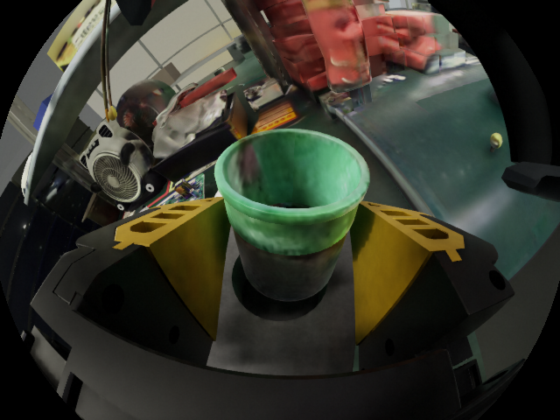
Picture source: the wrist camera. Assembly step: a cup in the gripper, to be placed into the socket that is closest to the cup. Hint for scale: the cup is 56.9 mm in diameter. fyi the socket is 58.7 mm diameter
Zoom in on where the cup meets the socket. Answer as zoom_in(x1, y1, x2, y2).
zoom_in(190, 150, 430, 390)
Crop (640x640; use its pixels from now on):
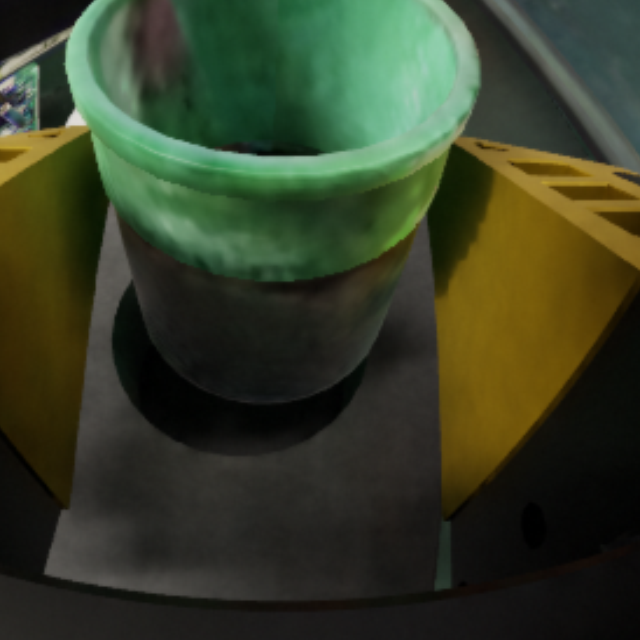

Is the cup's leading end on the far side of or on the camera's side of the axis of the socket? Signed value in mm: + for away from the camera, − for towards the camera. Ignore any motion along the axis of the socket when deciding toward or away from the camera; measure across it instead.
10.1

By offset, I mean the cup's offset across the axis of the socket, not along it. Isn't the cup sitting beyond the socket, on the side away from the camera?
Yes

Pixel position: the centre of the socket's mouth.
[240, 330]

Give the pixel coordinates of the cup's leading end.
[263, 289]

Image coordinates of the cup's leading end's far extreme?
[265, 197]

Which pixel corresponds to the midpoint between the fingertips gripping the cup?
[270, 151]

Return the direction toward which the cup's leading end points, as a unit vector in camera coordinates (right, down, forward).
[0.01, 0.69, 0.72]

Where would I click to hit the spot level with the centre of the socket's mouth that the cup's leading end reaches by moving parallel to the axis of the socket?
[263, 292]

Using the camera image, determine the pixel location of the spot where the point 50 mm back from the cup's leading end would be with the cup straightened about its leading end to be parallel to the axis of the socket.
[272, 134]

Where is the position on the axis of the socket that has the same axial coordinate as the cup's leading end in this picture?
[240, 327]
